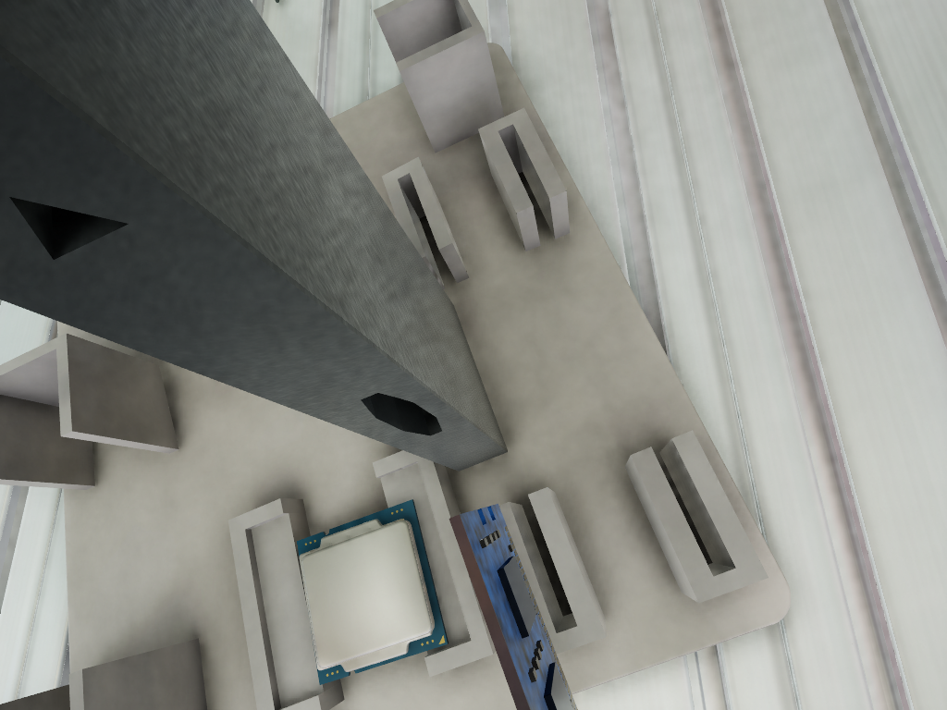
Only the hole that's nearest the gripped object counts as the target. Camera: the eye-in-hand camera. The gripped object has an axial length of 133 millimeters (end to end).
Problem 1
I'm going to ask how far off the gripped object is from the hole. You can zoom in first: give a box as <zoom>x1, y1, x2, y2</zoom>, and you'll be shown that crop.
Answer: <zoom>170, 150, 730, 710</zoom>
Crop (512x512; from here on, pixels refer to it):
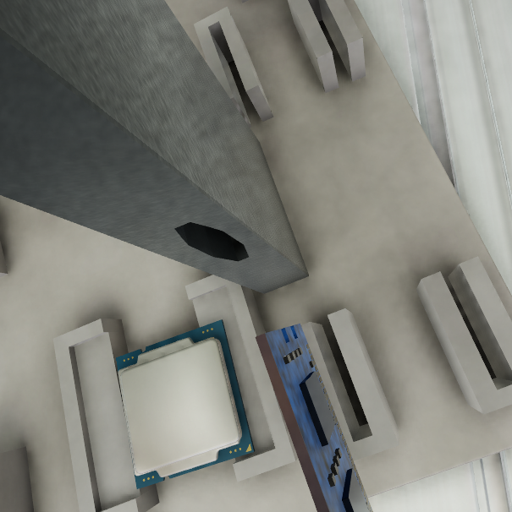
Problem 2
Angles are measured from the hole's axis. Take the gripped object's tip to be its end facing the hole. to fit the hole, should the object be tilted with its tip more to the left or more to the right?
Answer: right
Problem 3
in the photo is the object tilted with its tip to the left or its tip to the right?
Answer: left
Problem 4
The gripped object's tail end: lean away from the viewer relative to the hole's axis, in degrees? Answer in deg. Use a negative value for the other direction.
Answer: 4
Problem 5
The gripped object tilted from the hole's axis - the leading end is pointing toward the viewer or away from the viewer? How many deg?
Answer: toward, 4°
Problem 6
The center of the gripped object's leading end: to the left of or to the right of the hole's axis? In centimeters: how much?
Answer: right, 0.61 cm
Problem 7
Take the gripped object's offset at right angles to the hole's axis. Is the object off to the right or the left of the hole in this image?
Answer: The right
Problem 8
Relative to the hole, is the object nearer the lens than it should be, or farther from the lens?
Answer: Nearer
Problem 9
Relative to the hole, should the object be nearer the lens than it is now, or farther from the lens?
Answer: Farther
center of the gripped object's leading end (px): (282, 328)
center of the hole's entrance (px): (218, 245)
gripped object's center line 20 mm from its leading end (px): (332, 462)
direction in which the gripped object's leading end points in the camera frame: [-0.36, -0.89, 0.29]
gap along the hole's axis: 1.99 cm
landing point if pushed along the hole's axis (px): (244, 215)
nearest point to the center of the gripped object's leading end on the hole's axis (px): (249, 347)
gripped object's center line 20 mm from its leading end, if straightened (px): (328, 466)
